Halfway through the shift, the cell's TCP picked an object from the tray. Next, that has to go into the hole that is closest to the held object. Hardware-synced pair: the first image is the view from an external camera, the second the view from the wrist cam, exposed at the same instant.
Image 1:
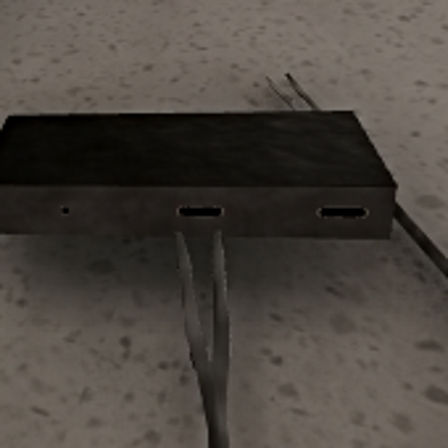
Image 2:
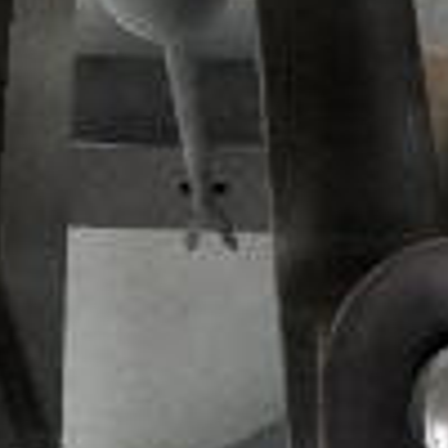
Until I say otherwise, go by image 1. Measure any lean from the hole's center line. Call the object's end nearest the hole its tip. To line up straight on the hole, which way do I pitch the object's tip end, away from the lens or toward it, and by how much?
Away from the lens, 10°

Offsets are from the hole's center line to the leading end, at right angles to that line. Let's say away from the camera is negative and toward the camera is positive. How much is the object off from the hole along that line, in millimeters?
+7 mm

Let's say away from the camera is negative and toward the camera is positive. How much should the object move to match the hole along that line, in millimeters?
-7 mm
